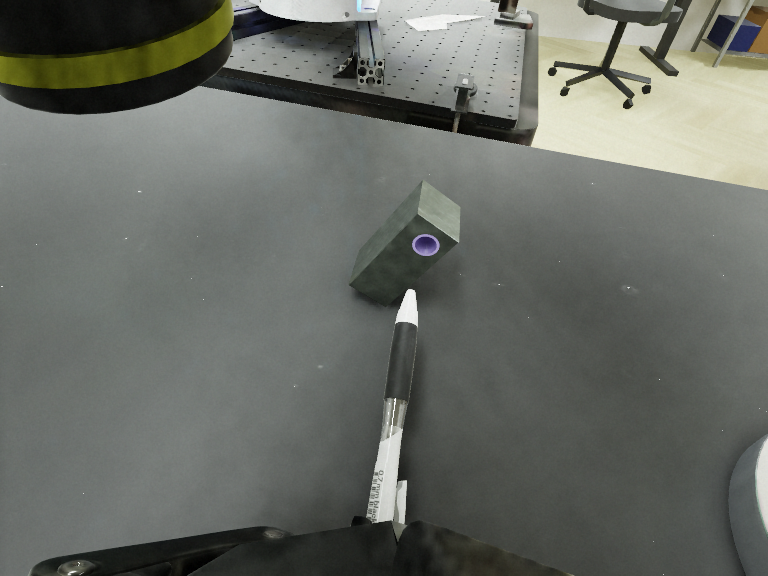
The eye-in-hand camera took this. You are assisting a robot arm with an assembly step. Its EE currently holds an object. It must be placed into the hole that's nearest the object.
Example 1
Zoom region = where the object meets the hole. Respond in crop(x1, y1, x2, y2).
crop(310, 230, 500, 420)
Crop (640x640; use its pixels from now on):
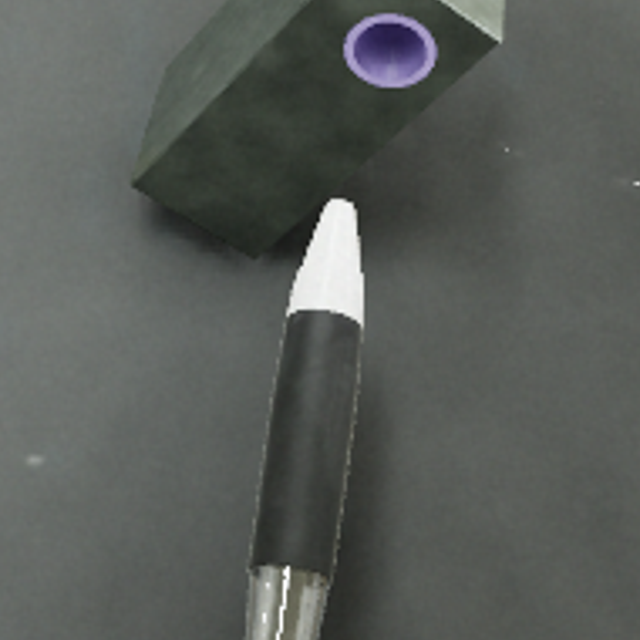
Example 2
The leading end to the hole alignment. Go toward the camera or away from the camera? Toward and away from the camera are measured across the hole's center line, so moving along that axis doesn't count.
Toward
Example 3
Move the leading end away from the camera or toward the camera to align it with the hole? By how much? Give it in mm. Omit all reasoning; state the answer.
Toward, 3 mm
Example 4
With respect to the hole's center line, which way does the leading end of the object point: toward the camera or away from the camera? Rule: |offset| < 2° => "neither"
Toward
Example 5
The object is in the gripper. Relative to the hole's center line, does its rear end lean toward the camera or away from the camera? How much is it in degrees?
Away, 17.3°
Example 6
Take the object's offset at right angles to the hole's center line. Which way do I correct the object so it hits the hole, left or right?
right
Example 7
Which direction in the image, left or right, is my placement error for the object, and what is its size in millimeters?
Left, 4 mm
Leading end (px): (340, 206)
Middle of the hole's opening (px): (390, 51)
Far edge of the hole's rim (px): (385, 80)
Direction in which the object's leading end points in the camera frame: [0.15, -0.87, 0.48]
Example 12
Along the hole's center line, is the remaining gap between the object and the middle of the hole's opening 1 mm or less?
No
